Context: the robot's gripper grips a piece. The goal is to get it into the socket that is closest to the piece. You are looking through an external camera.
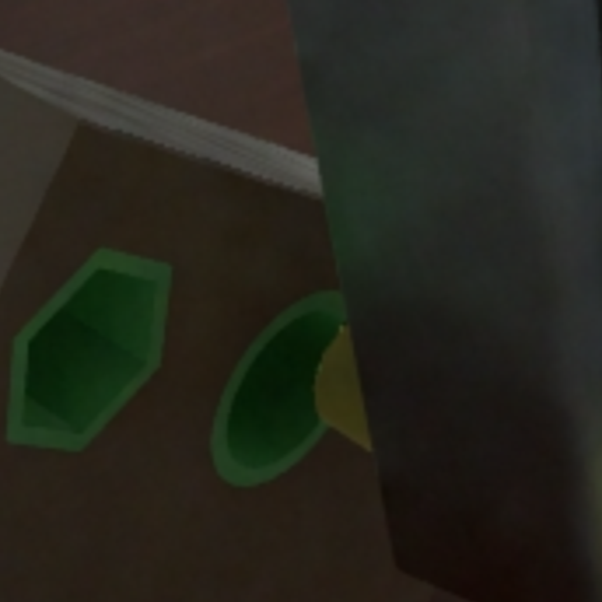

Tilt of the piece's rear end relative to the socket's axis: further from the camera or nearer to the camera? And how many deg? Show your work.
Leading end at (351, 348)
10 mm back along its center line: (438, 401)
If it were straight, that would be at (439, 399)
The difference has a component of 0.4 px nearer to the camera
At about 5.09 px/mm, that's 0.4 / 5.09 = 0.1 mm
Its rear end leans asin(0.1 / 10) = 1° that way, so its leading end points further from the camera
So: nearer, 1 degree

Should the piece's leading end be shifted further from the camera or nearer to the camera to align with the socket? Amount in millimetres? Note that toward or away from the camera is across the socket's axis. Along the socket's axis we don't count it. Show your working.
Leading end at (351, 348), socket at (289, 390)
Gap along the axis ≈ 6.9 mm
Pushed straight in, it lands at (293, 315)
Its miss has a component of 36.1 px nearer to the camera
Scale that way ≈ 5.28 px/mm
Offset = 36.1 / 5.28 = 6.8 mm
So: further, 6.8 mm
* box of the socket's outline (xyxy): [226, 309, 349, 468]
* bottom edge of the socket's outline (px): (241, 466)
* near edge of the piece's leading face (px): (321, 329)
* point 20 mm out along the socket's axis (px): (458, 494)
